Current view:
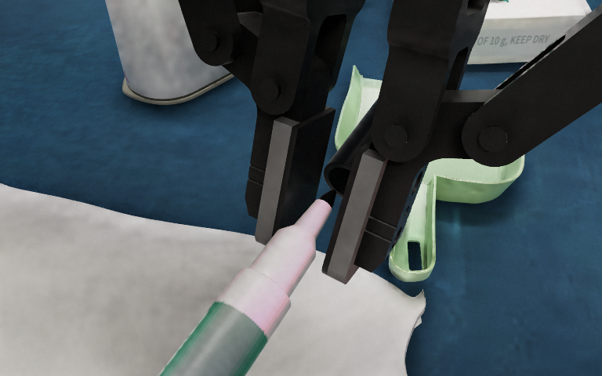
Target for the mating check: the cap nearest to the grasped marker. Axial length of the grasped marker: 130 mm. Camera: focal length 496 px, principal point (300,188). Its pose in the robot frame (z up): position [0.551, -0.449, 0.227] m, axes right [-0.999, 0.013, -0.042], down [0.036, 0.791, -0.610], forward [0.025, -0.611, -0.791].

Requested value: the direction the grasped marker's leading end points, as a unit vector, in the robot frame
[-0.52, -0.85, -0.04]
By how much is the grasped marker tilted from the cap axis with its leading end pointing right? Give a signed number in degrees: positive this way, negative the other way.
1.0
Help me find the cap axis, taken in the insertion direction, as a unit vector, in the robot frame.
[-0.51, -0.86, -0.02]
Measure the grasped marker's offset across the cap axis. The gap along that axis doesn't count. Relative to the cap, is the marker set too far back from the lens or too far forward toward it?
Too far forward toward the lens, 5.9 mm.
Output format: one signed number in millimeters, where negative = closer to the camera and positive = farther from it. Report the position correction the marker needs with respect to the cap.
5.9
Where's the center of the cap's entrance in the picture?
(347,183)
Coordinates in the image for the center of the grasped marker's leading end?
(334,191)
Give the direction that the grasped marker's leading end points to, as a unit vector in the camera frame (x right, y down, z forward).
[0.51, -0.67, 0.54]
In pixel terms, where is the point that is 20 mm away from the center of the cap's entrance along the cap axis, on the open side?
(313,234)
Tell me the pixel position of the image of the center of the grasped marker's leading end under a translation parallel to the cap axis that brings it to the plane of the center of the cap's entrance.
(348,169)
